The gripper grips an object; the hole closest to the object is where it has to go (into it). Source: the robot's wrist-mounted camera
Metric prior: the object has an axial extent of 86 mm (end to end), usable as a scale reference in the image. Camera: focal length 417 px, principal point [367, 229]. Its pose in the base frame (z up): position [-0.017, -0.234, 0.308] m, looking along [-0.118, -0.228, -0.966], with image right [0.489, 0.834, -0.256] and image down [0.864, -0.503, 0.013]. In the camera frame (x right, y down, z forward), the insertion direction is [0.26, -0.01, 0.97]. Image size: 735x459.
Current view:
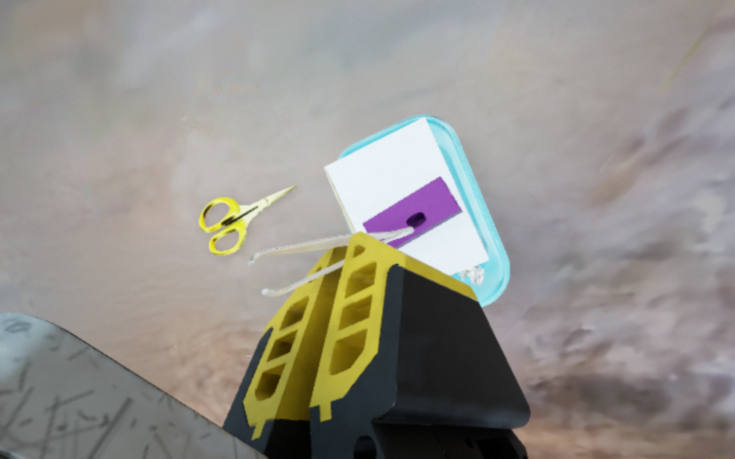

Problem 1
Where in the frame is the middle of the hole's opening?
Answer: [416, 220]
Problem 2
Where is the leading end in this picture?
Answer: [410, 230]
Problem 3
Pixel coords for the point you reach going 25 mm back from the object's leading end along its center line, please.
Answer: [380, 239]
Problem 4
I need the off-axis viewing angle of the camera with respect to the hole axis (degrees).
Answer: 8
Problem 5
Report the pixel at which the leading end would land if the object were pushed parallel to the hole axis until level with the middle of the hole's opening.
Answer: [419, 229]
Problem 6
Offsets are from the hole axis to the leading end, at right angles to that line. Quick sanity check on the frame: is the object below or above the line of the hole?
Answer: Below
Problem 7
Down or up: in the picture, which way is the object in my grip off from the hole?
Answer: down
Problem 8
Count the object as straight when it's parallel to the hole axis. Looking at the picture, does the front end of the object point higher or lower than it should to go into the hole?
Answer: higher
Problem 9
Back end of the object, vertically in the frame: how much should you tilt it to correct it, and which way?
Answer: 7°, up
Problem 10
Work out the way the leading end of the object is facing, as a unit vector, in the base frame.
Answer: [0.05, 0.33, -0.94]
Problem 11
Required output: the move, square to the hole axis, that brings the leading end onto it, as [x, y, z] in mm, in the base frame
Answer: [-4.7, 1.0, 0.0]
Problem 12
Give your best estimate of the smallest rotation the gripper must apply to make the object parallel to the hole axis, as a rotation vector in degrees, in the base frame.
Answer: [-19, 3, 0]
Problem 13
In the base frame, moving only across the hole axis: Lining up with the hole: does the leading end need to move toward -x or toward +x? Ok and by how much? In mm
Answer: 4.7 mm -x
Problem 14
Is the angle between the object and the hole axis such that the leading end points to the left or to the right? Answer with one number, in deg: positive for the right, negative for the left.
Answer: 18
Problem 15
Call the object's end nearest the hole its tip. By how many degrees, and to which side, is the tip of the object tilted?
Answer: 18° to the right
